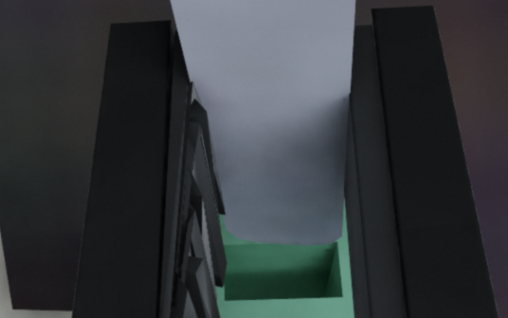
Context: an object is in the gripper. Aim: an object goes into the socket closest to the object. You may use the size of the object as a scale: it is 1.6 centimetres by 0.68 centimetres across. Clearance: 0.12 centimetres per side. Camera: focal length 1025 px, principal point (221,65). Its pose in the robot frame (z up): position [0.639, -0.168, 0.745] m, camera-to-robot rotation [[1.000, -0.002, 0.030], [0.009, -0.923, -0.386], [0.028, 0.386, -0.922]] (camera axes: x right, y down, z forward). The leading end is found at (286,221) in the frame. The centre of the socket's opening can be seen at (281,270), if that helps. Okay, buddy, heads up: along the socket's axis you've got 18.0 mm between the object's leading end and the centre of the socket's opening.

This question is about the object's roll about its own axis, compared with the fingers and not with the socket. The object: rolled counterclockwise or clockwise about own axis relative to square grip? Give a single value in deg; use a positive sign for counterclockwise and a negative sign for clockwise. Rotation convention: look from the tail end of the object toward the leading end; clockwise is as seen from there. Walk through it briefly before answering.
Across its leading end, its midline runs from (240,219) to (332,224)
Square in the fingers, that would run from (240,223) to (332,219)
So it's rolled about 6° clockwise
Final answer: -6
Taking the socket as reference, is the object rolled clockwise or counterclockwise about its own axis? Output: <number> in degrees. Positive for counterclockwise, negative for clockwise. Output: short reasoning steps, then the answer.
Across its leading end, its midline runs from (240,219) to (332,224)
Matched to the socket, that would run from (240,224) to (332,219)
So it's rolled about 7° clockwise
Final answer: -7
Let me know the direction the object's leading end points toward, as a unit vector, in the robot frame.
[0.11, -0.77, -0.63]
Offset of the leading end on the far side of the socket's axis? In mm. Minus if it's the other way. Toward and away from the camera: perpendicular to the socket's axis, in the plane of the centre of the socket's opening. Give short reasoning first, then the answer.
Leading end at (286,221), socket at (281,270)
Gap along the axis ≈ 18.0 mm
Pushed straight in, it lands at (280,268)
Its miss has a component of 2.3 px away from the camera
Scale that way ≈ 5.98 px/mm
Offset = 2.3 / 5.98 = 0.4 mm
Final answer: 0.4
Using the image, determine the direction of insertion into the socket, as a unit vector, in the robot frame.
[0.03, -0.82, -0.57]
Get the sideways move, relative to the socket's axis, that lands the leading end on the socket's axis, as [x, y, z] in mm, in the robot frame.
[0.2, -0.2, 0.4]
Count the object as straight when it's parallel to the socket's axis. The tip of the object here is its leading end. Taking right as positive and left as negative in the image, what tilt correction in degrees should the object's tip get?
-4°
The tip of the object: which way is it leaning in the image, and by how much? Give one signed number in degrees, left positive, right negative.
-4°
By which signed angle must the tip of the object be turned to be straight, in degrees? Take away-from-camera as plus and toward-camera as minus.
-5°
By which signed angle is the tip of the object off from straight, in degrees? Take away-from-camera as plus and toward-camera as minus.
+5°
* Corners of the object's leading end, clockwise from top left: (242,197), (333,201), (331,247), (238,241)
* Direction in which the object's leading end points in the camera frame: [0.08, 0.47, 0.88]
